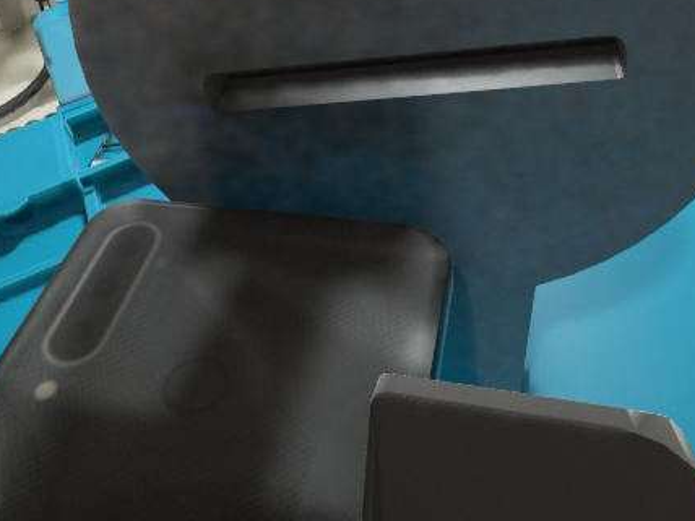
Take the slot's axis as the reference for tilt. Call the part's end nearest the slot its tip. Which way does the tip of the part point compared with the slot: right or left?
Right
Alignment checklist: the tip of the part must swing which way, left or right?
left
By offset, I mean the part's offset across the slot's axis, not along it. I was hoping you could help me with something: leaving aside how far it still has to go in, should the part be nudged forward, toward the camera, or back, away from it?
forward
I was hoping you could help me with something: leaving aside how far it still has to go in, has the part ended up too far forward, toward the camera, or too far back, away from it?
back
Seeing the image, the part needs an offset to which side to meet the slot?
The right
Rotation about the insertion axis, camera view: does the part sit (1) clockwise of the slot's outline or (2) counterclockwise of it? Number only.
1
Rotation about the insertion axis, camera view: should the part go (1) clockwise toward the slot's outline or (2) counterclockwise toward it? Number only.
2
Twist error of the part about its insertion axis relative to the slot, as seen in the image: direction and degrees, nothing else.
clockwise 6.8°
